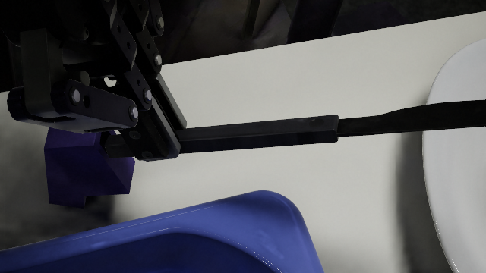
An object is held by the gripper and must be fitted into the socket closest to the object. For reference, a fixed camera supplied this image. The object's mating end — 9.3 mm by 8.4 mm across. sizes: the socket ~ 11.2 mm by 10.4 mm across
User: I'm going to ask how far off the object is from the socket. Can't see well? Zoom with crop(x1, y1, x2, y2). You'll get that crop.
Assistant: crop(70, 90, 170, 190)
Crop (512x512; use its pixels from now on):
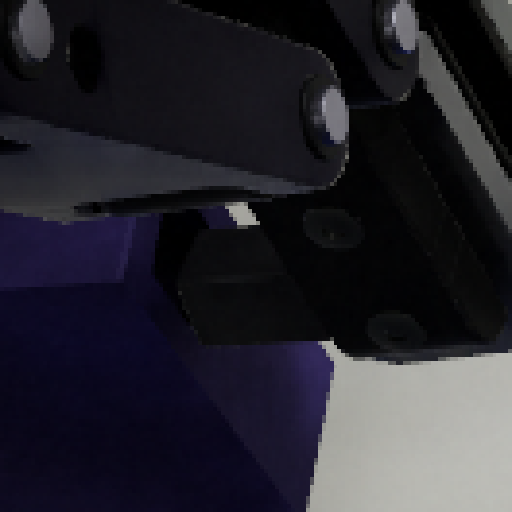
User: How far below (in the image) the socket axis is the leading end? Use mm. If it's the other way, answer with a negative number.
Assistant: +3.7
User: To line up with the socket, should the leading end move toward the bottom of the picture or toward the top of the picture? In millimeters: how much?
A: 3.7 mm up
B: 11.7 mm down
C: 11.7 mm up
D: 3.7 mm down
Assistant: A
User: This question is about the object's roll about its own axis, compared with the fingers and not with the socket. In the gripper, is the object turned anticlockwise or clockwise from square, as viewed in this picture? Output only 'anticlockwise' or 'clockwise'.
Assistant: clockwise
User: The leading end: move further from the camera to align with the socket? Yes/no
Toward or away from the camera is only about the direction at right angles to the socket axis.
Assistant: yes
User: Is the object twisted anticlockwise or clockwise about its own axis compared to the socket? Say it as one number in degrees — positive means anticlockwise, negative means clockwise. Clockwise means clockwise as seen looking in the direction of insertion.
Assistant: -20
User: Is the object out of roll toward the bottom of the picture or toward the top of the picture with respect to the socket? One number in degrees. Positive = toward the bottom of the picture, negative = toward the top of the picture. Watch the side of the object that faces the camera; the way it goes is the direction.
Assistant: -20
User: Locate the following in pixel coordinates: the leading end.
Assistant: (198, 288)
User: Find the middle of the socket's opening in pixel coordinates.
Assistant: (181, 250)
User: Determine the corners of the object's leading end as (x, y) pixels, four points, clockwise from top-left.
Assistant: (197, 225), (224, 294), (199, 351), (171, 281)
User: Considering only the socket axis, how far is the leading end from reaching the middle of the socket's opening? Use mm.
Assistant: 3.0 mm
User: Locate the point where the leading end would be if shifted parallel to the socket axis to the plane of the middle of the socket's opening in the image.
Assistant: (168, 290)
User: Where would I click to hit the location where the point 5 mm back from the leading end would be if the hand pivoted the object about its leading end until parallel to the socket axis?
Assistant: (247, 285)
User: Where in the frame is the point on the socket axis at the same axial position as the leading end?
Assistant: (211, 248)
